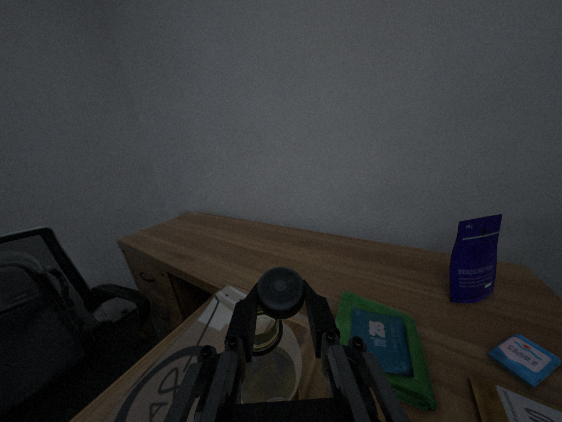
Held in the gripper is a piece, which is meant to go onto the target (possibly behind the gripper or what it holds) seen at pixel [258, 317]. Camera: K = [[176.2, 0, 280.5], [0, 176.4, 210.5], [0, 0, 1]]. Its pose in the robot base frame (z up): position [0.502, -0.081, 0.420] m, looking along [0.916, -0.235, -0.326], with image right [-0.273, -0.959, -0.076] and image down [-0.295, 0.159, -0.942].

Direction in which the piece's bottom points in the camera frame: [0.04, 0.80, 0.59]
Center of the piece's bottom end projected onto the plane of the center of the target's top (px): [283, 314]
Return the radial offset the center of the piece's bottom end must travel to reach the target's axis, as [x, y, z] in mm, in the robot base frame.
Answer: [4.6, 21.4, 0.0]
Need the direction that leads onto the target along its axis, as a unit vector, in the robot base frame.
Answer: [0.00, 0.00, -1.00]
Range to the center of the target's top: 18.6 cm
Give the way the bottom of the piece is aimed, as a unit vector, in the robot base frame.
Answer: [0.29, -0.05, -0.95]
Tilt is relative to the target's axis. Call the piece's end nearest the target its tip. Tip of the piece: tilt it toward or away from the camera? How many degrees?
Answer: Toward, 17°
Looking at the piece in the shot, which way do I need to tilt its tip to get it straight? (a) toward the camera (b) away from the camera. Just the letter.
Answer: a
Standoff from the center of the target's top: 23.1 mm
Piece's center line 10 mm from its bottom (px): [280, 287]
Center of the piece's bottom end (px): [281, 294]
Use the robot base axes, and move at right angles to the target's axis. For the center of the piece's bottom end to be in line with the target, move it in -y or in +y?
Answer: +y
